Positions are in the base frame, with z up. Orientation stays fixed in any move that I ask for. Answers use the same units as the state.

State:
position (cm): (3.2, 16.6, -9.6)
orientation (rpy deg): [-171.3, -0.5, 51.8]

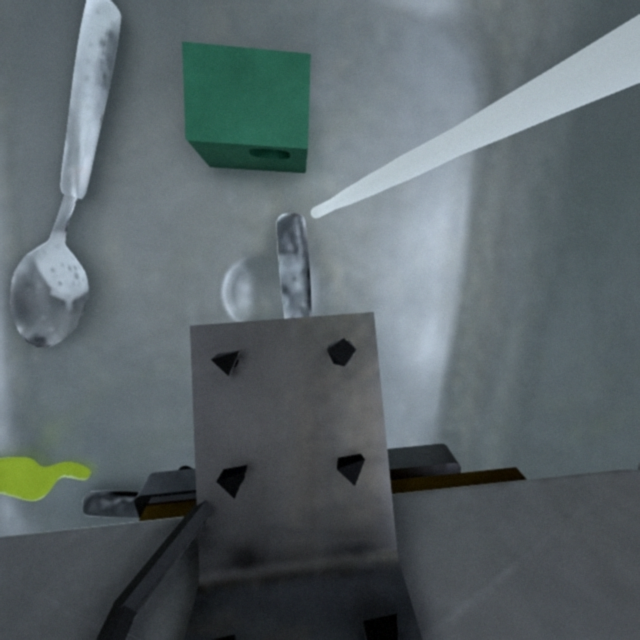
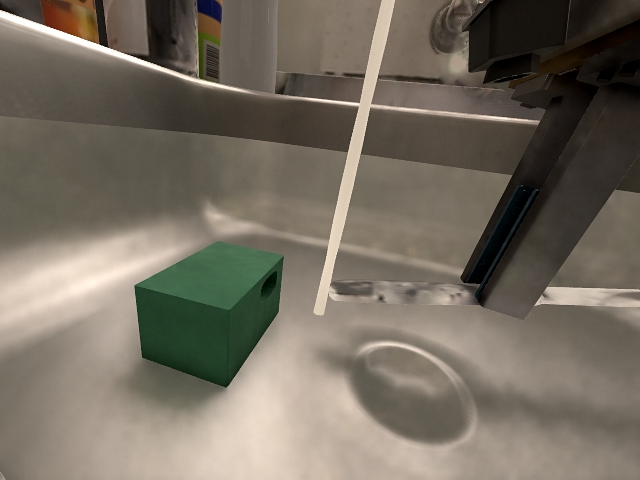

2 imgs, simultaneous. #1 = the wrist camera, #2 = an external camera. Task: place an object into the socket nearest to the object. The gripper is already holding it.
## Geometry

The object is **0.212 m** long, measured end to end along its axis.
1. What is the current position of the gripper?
(3.2, 16.6, -9.6)
